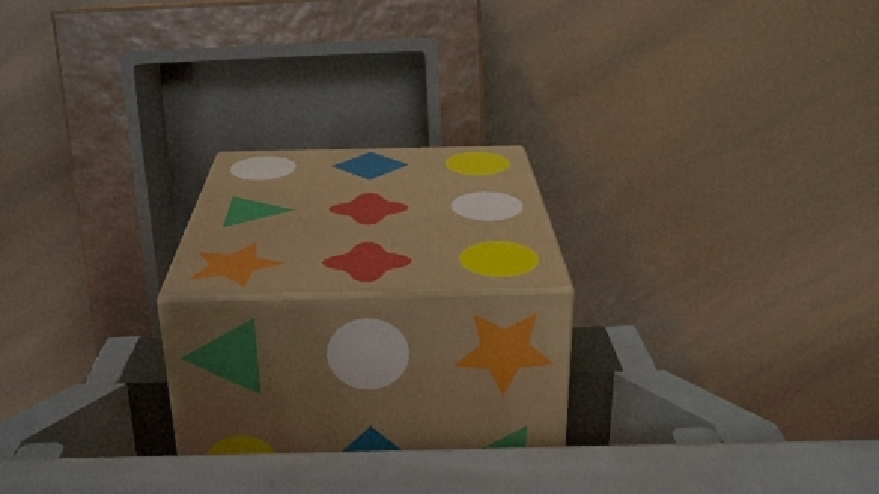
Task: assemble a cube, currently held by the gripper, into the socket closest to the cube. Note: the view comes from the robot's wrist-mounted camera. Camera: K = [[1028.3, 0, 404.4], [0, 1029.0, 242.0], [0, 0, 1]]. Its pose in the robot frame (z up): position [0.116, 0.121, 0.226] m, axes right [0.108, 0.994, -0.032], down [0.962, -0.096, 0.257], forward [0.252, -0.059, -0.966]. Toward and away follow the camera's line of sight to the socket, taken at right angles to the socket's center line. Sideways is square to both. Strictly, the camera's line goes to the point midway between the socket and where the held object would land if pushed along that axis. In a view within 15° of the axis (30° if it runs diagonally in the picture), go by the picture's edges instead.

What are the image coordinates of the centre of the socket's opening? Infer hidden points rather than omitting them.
(289, 201)
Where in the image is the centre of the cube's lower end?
(375, 283)
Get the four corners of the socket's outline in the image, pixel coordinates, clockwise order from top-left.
(132, 64), (425, 50), (437, 330), (164, 339)
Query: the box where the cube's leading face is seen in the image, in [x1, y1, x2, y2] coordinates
[216, 143, 524, 407]
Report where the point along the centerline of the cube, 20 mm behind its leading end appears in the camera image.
(374, 338)
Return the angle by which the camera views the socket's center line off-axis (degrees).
15°
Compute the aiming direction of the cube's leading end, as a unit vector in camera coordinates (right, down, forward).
[-0.02, -0.43, 0.90]
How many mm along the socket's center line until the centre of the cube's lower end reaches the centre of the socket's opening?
14.3 mm
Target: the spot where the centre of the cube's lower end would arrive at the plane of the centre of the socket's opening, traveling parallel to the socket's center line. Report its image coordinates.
(379, 262)
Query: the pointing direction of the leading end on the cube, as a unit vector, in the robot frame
[-0.19, -0.03, -0.98]
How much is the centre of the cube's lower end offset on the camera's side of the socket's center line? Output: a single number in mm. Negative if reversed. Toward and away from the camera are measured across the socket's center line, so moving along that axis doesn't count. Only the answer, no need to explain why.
-4.9
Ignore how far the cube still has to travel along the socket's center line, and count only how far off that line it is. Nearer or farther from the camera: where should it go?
nearer
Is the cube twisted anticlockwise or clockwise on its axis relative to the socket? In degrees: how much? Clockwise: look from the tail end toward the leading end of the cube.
clockwise, 2°
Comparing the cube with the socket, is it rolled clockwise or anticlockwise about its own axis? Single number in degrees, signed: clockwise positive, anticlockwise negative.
2
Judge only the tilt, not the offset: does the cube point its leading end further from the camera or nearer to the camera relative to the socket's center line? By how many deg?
nearer, 9°
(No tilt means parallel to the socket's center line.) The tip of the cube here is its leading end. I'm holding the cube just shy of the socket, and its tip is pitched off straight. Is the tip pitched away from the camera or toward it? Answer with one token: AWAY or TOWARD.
TOWARD
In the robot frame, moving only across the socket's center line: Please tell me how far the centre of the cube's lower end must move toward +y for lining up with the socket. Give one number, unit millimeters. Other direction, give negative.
-16.3
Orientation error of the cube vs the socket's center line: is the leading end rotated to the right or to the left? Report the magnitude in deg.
left, 7°
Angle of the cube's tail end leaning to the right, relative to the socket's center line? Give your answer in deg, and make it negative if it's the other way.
7
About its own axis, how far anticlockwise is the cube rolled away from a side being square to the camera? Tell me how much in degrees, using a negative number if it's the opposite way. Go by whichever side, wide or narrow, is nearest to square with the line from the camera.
2
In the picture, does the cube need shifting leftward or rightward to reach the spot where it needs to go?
It needs shifting leftward.
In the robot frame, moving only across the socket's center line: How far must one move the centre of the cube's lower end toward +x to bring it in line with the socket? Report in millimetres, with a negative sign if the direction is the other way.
-14.2
